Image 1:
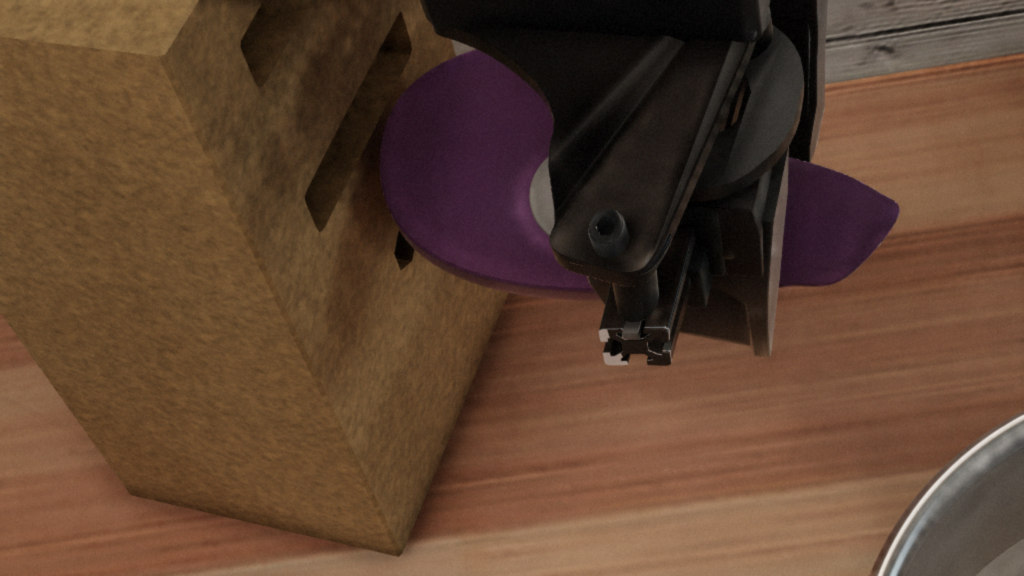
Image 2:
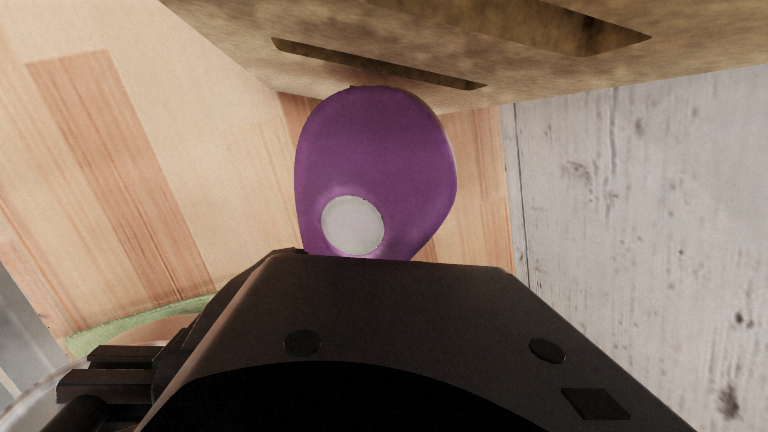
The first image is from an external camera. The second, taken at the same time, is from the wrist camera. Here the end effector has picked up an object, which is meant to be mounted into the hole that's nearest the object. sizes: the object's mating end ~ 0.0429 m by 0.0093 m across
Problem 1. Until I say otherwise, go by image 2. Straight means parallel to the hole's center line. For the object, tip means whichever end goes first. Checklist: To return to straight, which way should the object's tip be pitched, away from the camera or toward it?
The tip should be pitched 10° away from the camera.
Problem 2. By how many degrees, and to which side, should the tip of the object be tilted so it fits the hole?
3° to the right
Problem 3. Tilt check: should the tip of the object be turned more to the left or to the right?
right
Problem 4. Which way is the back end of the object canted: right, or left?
It's canted right.
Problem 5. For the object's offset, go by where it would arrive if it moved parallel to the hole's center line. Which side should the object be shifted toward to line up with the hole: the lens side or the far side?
the lens side
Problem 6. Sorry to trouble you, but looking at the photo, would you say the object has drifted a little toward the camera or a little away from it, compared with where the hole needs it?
away
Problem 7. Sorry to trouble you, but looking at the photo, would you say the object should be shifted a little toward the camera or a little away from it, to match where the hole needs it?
toward
